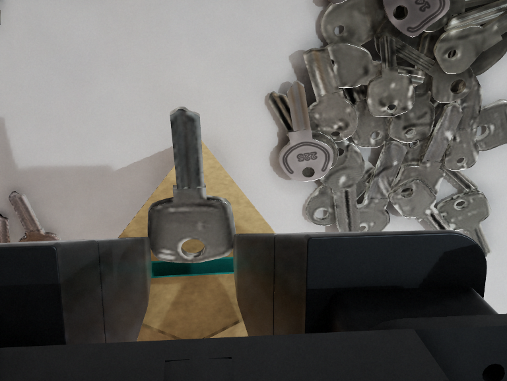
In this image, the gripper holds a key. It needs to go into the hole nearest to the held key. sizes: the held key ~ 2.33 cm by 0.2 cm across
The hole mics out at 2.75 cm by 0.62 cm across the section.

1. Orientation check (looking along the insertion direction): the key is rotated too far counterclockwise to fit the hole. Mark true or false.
True
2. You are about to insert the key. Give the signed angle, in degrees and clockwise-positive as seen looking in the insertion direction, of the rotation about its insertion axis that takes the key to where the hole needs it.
+2°
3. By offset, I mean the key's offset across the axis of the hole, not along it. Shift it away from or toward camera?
Away
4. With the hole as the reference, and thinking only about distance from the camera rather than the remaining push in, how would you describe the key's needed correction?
Further from the camera
